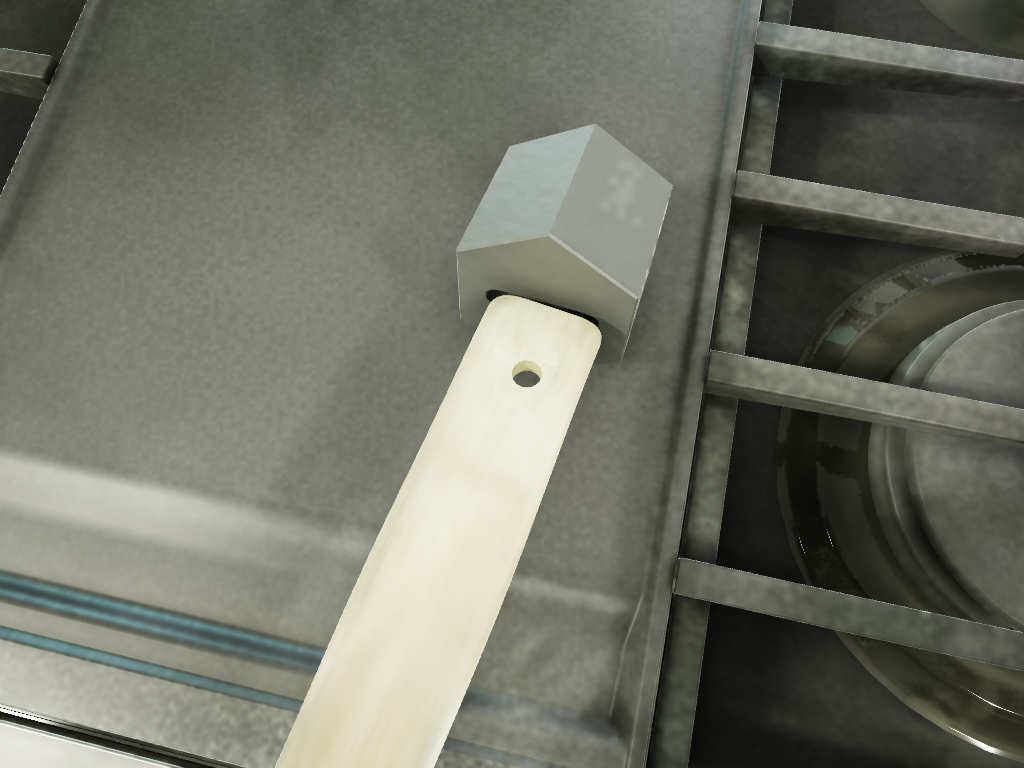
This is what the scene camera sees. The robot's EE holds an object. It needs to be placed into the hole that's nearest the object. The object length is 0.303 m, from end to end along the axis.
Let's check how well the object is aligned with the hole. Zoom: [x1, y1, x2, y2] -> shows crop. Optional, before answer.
[220, 30, 840, 650]
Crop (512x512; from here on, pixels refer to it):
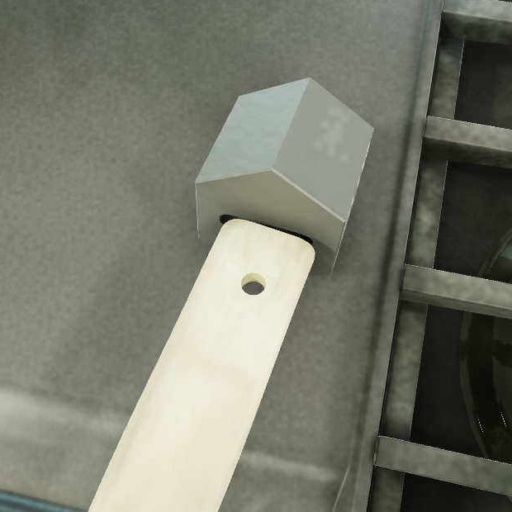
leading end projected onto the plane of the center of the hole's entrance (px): (274, 224)
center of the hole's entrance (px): (265, 231)
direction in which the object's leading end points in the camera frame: [0.36, -0.83, 0.42]
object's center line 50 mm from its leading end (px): (199, 400)
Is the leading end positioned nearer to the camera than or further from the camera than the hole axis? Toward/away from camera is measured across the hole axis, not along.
nearer
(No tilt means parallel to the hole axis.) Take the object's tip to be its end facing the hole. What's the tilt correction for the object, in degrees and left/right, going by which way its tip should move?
2° left
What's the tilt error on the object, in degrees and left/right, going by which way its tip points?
2° right
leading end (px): (271, 233)
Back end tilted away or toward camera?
away
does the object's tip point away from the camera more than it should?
no
